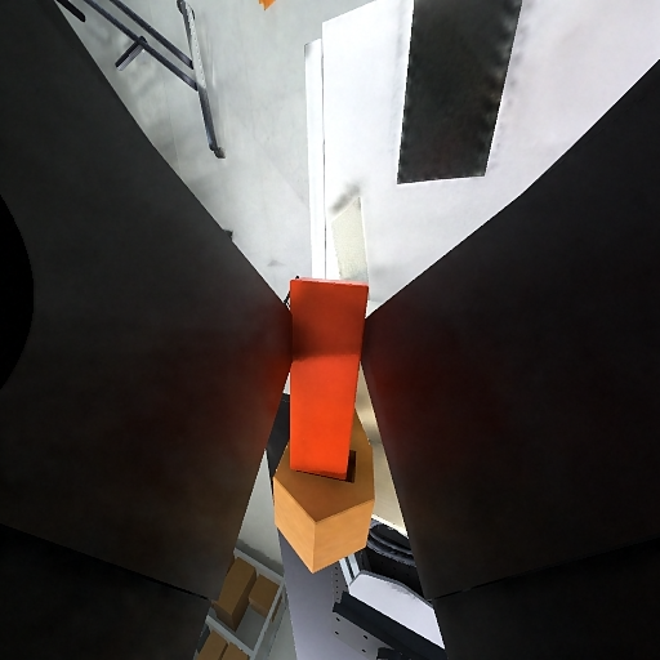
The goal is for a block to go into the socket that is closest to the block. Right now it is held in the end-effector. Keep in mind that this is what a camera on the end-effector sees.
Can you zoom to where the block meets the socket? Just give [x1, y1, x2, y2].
[160, 260, 470, 570]
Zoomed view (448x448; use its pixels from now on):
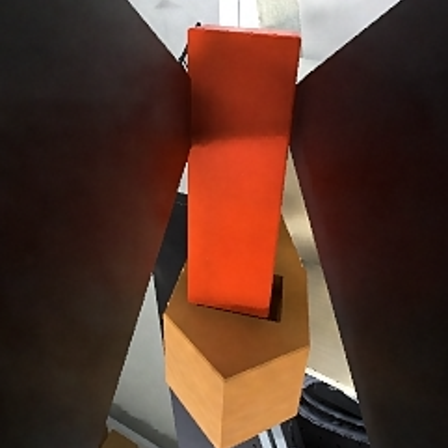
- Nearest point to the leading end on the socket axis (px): [241, 288]
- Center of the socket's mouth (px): [241, 289]
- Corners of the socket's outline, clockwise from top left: [209, 261], [283, 276], [281, 323], [194, 304]
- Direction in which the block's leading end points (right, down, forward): [-0.06, 0.95, 0.32]
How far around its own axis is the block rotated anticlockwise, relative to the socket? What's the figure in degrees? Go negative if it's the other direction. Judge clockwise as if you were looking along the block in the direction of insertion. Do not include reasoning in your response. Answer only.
0
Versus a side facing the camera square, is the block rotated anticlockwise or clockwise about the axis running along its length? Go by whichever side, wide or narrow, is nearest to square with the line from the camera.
Clockwise
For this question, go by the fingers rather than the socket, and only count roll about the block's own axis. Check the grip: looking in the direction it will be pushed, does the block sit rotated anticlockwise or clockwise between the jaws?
It sits rotated clockwise between the jaws.
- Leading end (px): [231, 289]
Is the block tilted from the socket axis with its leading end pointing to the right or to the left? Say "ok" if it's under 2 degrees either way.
ok
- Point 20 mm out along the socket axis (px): [245, 245]
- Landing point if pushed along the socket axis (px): [231, 290]
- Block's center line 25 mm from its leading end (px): [235, 233]
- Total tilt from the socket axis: 1 degree
